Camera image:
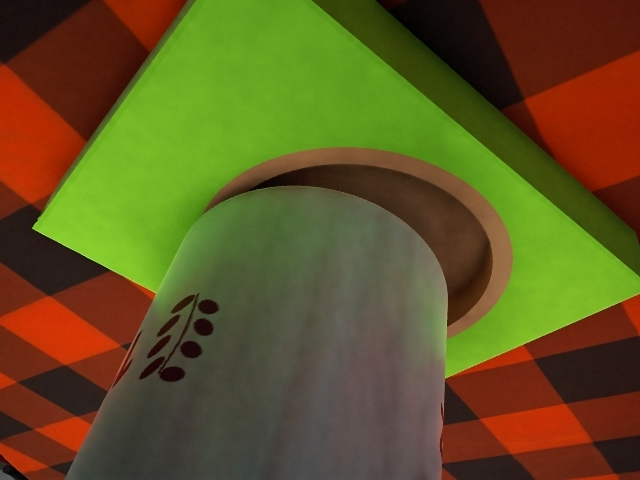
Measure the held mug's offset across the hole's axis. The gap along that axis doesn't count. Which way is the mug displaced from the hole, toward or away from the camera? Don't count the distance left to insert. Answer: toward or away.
away

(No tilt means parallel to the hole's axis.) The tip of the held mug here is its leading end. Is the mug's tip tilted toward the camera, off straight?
No.

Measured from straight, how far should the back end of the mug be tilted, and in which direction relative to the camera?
5°, away from the camera

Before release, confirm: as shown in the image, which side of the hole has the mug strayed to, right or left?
Left

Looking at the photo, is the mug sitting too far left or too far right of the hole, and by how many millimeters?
Too far left, 11 mm

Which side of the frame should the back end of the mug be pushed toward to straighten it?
Right

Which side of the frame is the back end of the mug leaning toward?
Left
